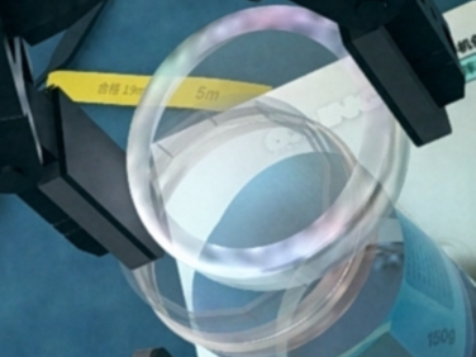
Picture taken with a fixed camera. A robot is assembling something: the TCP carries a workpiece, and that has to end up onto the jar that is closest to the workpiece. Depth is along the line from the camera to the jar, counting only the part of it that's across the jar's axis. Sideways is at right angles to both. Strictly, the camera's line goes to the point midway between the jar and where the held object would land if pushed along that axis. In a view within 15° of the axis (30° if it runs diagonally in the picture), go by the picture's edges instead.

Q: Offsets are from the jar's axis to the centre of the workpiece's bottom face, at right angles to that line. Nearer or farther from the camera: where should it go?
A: farther
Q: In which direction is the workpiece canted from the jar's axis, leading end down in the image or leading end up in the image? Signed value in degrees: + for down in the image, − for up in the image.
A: -2
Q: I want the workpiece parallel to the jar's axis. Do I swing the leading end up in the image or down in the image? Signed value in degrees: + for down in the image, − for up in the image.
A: 2
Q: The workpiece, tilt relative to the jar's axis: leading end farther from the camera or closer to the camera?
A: Farther
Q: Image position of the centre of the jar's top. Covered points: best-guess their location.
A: (221, 204)
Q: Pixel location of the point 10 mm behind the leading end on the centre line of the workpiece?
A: (254, 139)
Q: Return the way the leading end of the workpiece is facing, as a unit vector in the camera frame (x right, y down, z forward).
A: [0.48, 0.26, 0.84]
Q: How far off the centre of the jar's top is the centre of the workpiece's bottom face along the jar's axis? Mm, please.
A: 13 mm
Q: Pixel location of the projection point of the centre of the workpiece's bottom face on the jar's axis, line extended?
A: (192, 181)
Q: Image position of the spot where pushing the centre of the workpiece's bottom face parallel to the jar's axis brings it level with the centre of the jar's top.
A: (300, 179)
